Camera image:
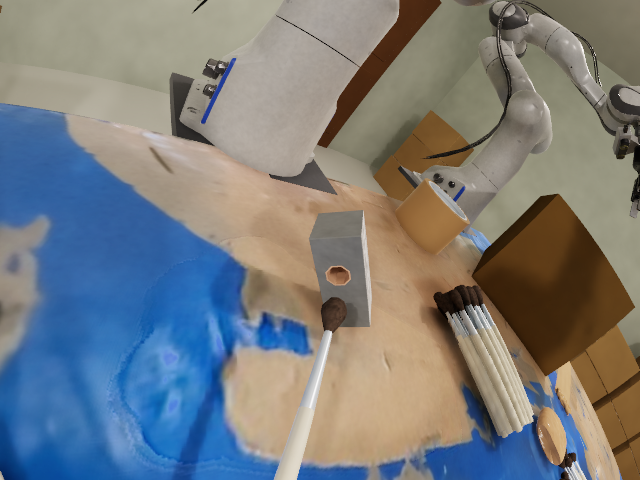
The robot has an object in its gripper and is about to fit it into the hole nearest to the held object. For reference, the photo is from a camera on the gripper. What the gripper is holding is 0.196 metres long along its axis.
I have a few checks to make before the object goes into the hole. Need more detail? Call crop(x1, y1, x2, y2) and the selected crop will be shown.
crop(250, 200, 440, 390)
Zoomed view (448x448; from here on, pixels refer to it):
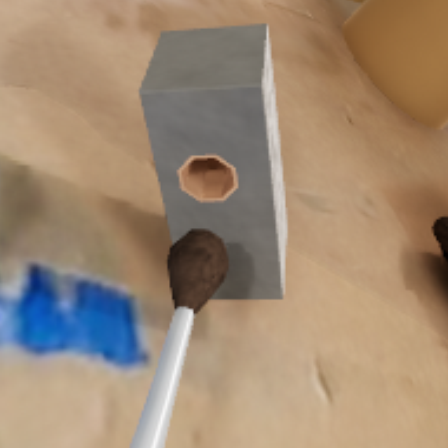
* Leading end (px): (204, 238)
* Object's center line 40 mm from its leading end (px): (159, 402)
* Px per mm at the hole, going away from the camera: 3.1
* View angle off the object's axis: 48°
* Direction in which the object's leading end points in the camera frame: [0.23, -0.57, 0.79]
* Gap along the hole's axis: 29.9 mm
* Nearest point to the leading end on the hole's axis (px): (191, 263)
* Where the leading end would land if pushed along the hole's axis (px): (219, 154)
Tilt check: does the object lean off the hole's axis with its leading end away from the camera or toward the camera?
Toward
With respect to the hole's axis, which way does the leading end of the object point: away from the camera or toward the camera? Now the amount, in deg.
Toward, 4°
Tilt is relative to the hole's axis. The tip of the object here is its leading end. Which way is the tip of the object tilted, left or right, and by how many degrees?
Right, 3 degrees
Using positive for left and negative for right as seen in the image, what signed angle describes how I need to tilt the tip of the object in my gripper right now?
3°
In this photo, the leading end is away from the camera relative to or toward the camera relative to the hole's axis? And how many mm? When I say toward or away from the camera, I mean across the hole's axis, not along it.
Toward, 8.1 mm
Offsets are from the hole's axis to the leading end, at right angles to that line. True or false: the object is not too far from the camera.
True
